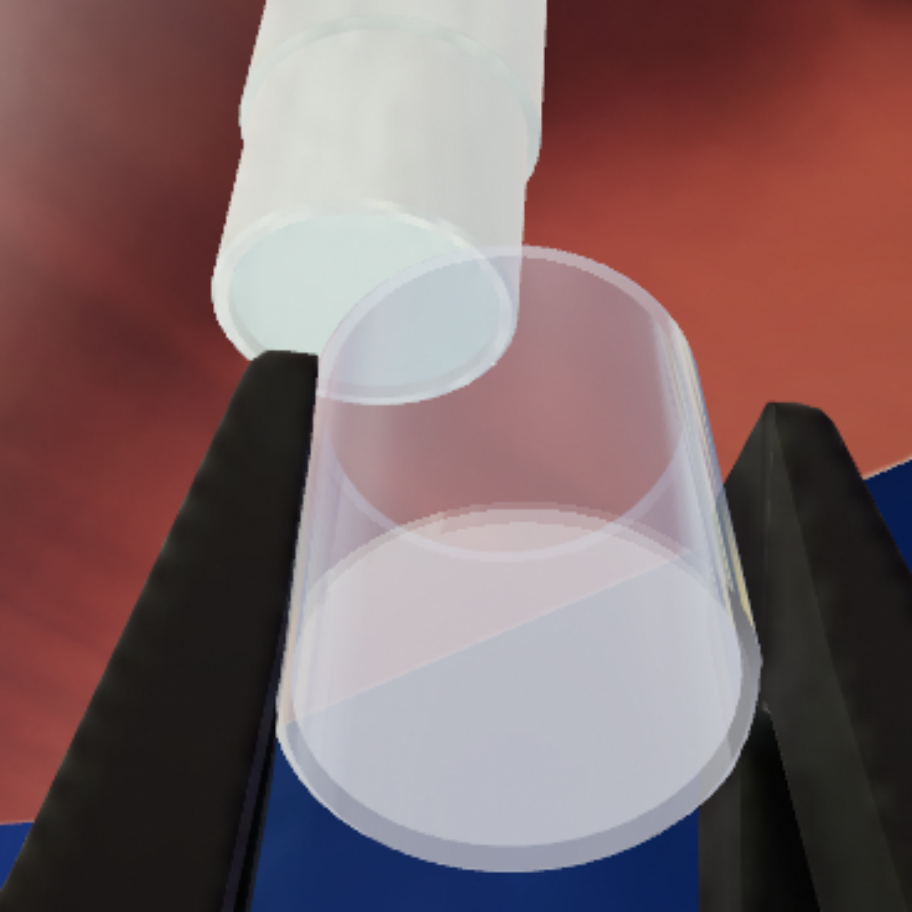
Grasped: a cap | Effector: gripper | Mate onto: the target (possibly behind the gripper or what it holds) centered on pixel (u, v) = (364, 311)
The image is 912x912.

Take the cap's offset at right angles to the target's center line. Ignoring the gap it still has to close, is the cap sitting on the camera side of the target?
Yes

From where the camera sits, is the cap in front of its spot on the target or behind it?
in front

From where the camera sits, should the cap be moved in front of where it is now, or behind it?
behind

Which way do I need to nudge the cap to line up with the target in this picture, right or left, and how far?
Left, 10.3 mm

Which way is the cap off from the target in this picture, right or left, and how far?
Right, 10.3 mm

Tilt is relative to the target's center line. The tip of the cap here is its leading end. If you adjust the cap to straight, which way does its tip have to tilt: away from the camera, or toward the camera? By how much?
Toward the camera, 16 degrees

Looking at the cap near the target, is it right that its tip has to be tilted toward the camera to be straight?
Yes

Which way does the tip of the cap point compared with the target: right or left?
Left

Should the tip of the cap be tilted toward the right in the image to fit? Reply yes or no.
yes

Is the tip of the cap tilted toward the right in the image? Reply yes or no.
no
